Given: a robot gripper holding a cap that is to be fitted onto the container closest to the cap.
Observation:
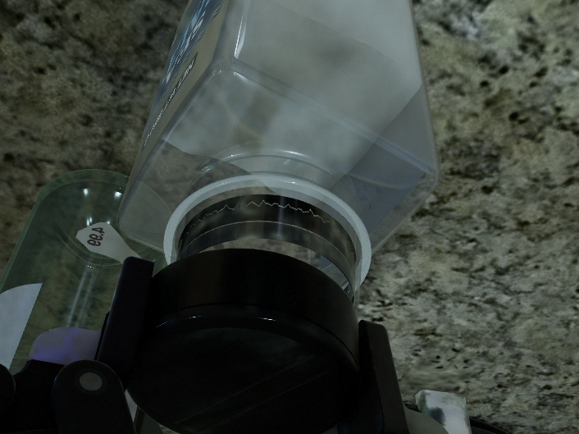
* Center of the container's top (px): [263, 302]
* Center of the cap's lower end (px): [248, 322]
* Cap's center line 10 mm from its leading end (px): [244, 356]
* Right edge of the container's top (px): [358, 311]
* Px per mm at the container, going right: 4.0
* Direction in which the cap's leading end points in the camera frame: [0.04, -0.68, 0.73]
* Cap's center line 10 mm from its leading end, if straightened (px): [244, 356]
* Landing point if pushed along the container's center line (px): [250, 306]
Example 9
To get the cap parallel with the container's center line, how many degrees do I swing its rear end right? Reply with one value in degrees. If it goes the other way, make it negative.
0
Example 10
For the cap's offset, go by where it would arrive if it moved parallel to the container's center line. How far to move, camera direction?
2.2 mm toward the camera.
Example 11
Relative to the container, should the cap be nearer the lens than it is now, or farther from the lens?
Nearer
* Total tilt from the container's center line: 0°
